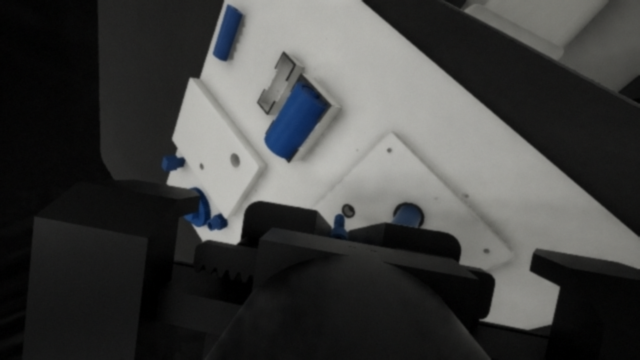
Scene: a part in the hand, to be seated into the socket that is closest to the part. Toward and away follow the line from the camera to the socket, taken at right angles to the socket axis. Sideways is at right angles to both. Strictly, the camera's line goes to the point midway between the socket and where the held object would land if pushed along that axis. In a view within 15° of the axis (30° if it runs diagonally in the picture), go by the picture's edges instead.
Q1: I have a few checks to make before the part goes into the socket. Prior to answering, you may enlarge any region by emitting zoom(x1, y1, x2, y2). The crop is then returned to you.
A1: zoom(290, 170, 390, 270)
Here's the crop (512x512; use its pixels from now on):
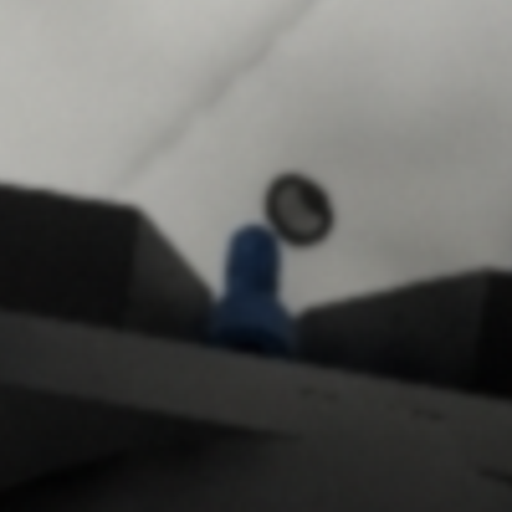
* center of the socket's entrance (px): [297, 210]
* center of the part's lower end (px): [254, 247]
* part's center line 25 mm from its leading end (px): [248, 347]
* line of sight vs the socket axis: 32°
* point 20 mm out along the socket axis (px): [243, 252]
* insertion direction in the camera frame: [0.53, -0.20, 0.82]
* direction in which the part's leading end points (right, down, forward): [0.12, -0.38, 0.92]
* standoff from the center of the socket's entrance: 17.7 mm
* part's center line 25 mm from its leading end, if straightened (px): [172, 310]
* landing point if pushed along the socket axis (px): [301, 210]
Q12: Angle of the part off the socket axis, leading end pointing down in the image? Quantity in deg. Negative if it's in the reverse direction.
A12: -24
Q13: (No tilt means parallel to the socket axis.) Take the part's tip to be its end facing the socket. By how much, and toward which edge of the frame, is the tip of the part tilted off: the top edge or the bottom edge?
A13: 24° toward the top edge
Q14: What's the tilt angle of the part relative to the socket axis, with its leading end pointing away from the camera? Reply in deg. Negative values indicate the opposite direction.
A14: +12
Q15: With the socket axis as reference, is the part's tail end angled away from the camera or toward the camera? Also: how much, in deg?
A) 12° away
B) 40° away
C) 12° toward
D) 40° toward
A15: C
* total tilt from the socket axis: 27°
